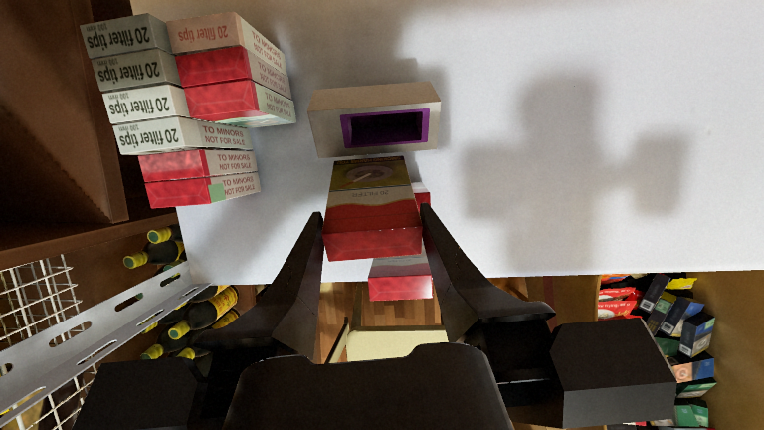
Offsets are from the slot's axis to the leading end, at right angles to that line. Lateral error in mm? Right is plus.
-15.4 mm

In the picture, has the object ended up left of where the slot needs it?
Yes

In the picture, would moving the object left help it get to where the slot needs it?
No

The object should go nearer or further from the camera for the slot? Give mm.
Nearer, 29.2 mm.

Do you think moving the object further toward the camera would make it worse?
No

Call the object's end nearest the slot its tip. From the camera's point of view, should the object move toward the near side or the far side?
Toward the near side.

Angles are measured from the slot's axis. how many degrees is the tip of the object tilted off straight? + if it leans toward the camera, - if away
-5°

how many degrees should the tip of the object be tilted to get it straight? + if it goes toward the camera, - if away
+5°
